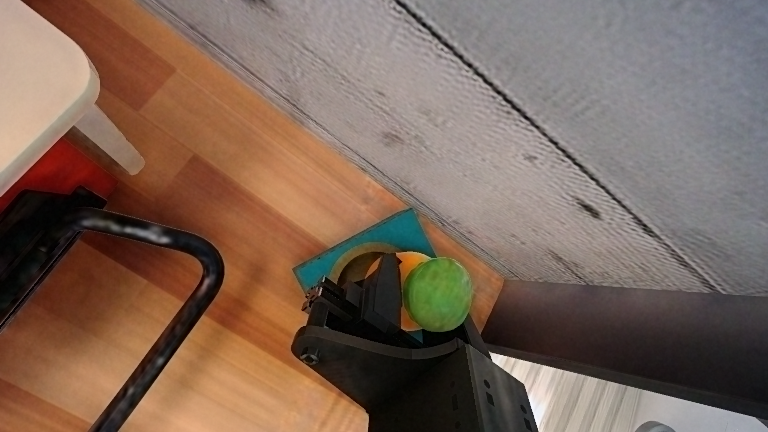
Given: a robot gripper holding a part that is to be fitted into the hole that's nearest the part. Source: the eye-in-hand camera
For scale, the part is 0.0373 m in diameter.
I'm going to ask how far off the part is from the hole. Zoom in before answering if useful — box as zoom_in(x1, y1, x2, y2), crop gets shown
zoom_in(300, 210, 490, 400)
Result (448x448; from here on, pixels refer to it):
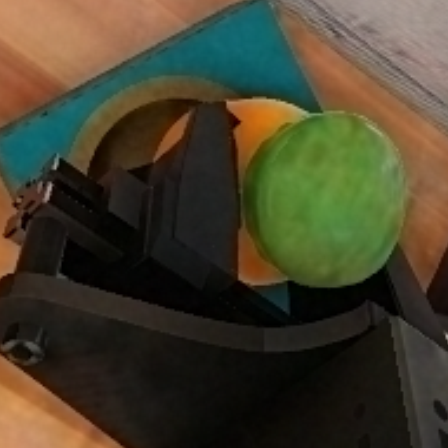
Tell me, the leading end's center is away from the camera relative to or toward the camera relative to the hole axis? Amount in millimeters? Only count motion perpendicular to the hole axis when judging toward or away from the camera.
away, 9.7 mm
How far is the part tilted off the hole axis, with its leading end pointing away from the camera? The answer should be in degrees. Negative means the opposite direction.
-6
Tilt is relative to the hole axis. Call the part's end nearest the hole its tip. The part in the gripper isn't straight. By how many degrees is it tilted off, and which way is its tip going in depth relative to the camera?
6°, tip toward the camera
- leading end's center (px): (225, 185)
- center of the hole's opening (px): (178, 193)
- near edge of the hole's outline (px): (85, 176)
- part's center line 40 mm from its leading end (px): (330, 200)
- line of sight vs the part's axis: 29 deg
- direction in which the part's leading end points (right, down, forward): [-0.45, 0.09, 0.89]
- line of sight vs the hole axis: 20 deg
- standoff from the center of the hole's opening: 2.0 mm
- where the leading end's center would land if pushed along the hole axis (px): (222, 184)
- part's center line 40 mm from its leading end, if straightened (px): (310, 199)
